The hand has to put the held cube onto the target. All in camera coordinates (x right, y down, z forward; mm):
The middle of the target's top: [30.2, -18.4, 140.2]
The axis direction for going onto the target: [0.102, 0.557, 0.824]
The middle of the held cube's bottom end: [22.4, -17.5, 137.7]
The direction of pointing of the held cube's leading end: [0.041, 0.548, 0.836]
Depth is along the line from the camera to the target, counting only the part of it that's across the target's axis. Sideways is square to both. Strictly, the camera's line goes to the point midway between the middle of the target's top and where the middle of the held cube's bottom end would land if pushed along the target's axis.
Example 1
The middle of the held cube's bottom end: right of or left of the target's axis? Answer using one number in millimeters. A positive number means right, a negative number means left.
-7.1

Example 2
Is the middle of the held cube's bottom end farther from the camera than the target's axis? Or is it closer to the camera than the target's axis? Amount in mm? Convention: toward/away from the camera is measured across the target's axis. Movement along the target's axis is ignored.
closer, 3.4 mm

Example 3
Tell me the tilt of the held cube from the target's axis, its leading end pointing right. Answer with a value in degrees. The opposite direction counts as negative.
-3.6

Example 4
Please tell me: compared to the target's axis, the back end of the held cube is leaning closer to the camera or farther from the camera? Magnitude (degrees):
closer, 0.2°
